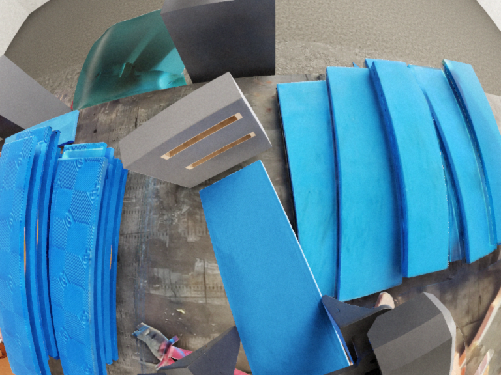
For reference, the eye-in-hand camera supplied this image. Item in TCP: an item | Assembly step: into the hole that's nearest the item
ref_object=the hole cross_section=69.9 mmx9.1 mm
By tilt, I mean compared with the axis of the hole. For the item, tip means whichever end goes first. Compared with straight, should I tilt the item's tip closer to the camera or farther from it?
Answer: Closer to the camera.
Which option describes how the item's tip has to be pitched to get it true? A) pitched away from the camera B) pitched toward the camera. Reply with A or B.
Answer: B
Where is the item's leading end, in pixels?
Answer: (229, 176)
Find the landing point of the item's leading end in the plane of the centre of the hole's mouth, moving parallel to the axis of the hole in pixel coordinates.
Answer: (219, 150)
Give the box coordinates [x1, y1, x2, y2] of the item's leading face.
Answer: [198, 159, 262, 191]
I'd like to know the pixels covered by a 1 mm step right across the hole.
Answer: 1.0
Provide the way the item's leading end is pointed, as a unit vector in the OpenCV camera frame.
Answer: [-0.32, -0.85, 0.41]
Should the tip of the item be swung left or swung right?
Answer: It should be swung left.
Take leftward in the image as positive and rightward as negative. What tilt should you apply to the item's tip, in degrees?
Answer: 2.9°
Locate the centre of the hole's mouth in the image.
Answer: (219, 151)
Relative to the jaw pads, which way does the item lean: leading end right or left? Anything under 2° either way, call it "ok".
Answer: ok
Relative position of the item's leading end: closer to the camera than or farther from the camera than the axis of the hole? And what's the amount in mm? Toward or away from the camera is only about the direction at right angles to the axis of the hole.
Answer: Unclear from this view: probably between 5 mm closer and 6 mm farther. A closer look or another angle would help.
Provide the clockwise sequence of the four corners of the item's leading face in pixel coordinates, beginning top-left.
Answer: (198, 189), (260, 159), (262, 162), (202, 191)
